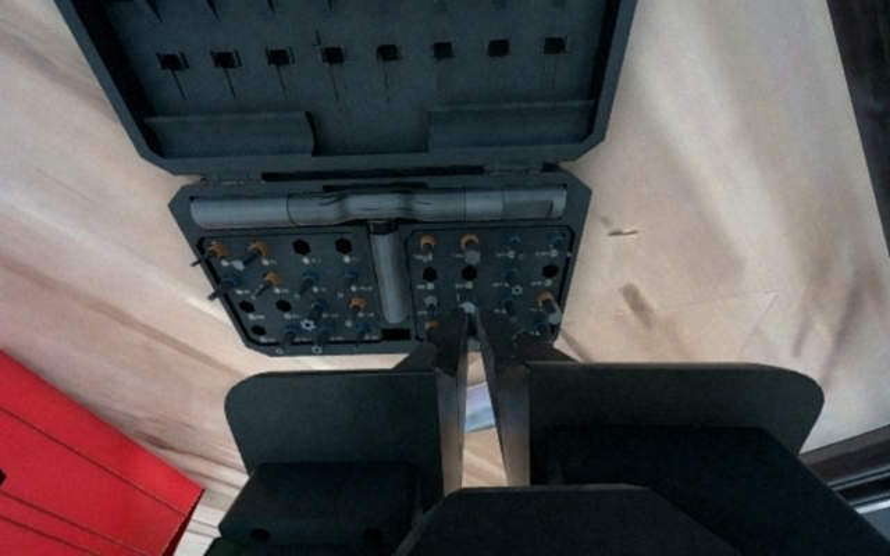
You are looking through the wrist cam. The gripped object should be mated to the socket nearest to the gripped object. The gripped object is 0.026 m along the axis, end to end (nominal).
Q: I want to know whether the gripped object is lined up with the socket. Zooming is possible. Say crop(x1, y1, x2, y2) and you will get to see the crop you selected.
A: crop(380, 240, 520, 380)
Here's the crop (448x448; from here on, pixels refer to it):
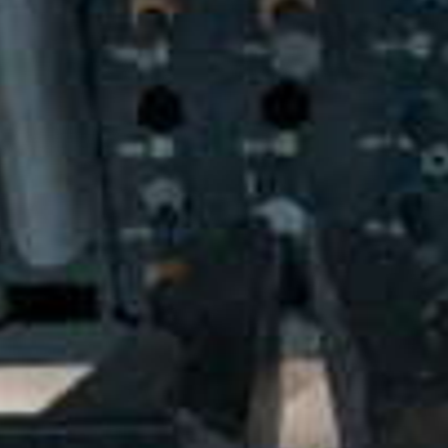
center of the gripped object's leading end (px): (273, 171)
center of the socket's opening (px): (287, 106)
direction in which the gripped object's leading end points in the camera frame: [-0.02, -0.57, 0.82]
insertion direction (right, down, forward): [0.00, -0.51, 0.86]
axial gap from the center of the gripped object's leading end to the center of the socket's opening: 8.7 mm
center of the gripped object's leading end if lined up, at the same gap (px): (292, 139)
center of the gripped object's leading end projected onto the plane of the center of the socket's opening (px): (269, 137)
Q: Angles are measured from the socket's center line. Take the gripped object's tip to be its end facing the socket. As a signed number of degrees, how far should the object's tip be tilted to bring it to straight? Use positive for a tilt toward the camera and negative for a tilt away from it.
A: -4°
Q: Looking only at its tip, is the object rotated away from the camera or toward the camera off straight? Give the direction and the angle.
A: Toward the camera, 4°
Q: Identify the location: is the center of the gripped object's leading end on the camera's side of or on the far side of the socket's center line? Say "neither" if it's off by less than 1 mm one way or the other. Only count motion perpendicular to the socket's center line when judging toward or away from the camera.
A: far side
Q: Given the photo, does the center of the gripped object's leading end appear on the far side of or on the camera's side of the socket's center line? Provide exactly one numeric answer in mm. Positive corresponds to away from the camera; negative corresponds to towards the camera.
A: 4.6
